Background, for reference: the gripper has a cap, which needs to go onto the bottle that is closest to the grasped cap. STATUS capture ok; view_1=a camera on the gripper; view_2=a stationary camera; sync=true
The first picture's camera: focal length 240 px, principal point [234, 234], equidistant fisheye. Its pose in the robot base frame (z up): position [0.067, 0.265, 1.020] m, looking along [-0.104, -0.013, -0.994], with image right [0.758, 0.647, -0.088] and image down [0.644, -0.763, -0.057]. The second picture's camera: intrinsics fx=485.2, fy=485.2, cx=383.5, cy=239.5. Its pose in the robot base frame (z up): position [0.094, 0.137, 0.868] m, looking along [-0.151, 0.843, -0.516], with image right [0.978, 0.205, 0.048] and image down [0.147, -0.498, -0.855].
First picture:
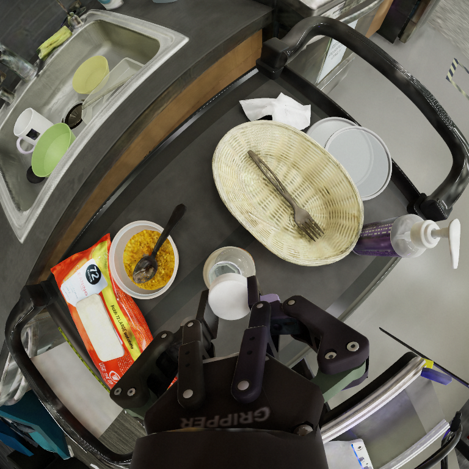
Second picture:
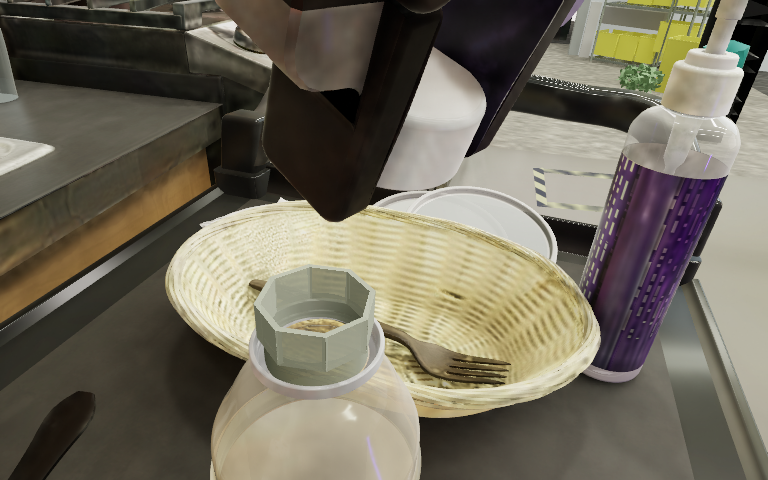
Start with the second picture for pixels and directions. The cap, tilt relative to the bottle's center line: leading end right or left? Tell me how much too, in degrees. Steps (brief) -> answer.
Leading end at [378, 133]
10 mm back along its center line: [393, 87]
If it were straight, that would be at [380, 81]
The difference has a component of 11.8 px right
At about 5.46 px/mm, that's 11.8 / 5.46 = 2.2 mm
Its tail end leans asin(2.2 / 10) = 13° that way, so its leading end points left
Answer: left, 13 degrees
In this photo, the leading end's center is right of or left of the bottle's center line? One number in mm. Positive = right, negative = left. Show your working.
Leading end at [378, 133], bottle at [316, 296]
Gap along the axis ≈ 40.4 mm
Pushed straight on, it lands at [371, 298]
Its miss has a component of 55.1 px right
Scale that way ≈ 4.23 px/mm
Offset = 55.1 / 4.23 = 13.0 mm
Answer: 13.0
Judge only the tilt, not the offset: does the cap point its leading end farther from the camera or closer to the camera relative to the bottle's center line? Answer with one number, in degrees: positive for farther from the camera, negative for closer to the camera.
14
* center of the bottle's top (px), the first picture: [223, 278]
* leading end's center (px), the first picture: [231, 292]
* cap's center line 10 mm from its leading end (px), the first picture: [231, 299]
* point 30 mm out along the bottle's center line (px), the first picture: [218, 282]
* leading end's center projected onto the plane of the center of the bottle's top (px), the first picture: [235, 284]
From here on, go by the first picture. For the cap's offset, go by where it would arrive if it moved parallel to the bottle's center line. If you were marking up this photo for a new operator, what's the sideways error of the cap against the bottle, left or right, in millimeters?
Right, 11.5 mm
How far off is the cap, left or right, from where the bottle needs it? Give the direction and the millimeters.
11.5 mm right
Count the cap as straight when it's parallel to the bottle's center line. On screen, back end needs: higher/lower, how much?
Higher, 18°
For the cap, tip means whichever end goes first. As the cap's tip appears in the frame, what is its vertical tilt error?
Tip tilted up
